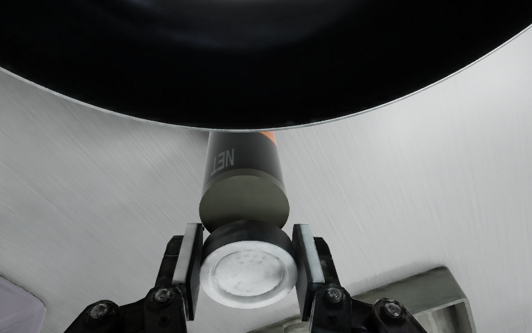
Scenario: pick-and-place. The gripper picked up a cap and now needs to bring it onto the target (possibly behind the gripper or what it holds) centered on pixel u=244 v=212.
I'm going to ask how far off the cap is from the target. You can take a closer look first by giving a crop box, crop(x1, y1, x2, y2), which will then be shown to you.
crop(200, 150, 360, 310)
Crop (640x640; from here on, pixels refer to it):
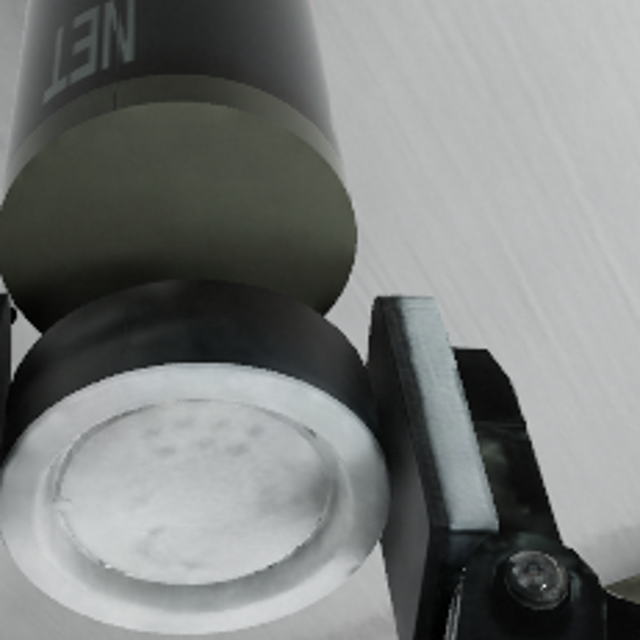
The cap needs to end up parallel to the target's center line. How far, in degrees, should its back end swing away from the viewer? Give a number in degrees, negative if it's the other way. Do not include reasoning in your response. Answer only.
0.8
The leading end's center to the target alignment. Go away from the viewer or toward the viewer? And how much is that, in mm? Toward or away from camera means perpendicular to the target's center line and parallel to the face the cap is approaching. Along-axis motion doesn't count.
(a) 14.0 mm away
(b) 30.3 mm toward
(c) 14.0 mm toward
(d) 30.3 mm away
c
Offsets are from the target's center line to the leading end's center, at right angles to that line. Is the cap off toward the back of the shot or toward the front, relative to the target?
Toward the back
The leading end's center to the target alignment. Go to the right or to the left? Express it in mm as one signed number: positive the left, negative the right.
1.2
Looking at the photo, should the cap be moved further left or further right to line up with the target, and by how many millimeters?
Further left, 1.2 mm
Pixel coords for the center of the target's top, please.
[177, 249]
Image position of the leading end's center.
[191, 418]
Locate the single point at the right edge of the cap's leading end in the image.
[374, 412]
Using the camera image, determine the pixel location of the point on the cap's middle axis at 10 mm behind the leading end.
[193, 490]
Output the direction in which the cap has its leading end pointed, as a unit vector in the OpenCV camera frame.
[-0.06, -0.54, 0.84]
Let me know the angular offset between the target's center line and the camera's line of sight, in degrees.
40.9 degrees
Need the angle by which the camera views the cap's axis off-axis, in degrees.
46.9 degrees
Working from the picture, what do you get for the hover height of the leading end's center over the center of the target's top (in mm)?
12.1 mm
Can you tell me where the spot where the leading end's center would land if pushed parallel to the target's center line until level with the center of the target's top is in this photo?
[189, 340]
